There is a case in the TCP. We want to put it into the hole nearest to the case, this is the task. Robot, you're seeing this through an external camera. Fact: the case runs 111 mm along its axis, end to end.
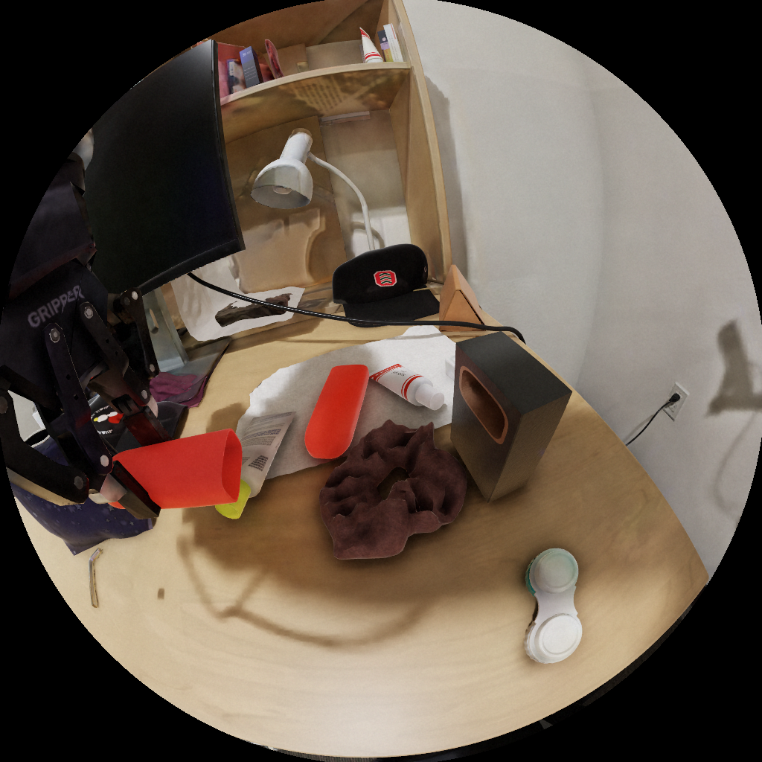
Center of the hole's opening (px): (480, 403)
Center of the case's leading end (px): (232, 463)
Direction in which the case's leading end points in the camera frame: [0.96, -0.21, 0.18]
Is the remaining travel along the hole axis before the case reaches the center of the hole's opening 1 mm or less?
No
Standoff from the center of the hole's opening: 133 mm
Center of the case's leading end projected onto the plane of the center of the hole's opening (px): (478, 392)
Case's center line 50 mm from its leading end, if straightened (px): (166, 477)
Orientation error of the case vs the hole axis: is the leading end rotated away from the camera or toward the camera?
Away
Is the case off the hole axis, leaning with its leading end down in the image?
Yes
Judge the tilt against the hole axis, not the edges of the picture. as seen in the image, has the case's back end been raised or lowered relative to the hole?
it's been raised.
